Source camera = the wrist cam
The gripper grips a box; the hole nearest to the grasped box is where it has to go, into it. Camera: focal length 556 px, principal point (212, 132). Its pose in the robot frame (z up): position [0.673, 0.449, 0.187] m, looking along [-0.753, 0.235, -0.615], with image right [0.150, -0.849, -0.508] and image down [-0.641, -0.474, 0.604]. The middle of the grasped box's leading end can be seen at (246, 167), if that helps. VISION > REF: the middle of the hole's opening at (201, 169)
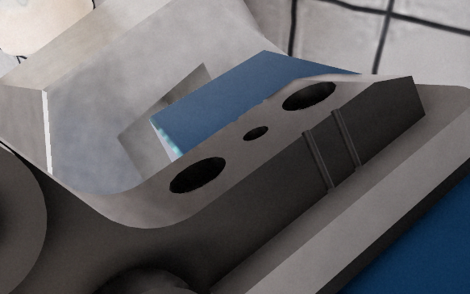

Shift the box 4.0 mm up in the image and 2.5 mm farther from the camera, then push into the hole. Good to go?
No. That move goes the wrong way. Swing the box's rear end 12° up in the image and 19° farther from the camera, pivoting on its leading end. Roll it 3° counterclockwise, as seen from its rear end. Shift the box 4.0 mm down in the image and 2.5 mm farther from the camera. Then guide it straight in.
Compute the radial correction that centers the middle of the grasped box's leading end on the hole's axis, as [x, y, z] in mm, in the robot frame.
[-3.7, -2.5, 1.4]
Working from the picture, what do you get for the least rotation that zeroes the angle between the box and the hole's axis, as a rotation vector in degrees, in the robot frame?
[18, 12, -7]
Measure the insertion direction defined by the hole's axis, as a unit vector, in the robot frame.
[-0.61, 0.75, -0.25]
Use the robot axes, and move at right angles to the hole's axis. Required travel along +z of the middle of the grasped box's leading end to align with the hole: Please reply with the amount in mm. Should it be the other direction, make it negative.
1.4
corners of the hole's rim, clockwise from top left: (113, 132), (203, 62), (271, 198), (200, 271)
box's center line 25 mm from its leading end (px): (280, 198)
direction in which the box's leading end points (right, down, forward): [-0.26, -0.23, 0.94]
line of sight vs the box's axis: 25°
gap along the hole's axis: 22.4 mm
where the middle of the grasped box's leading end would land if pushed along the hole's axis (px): (198, 155)
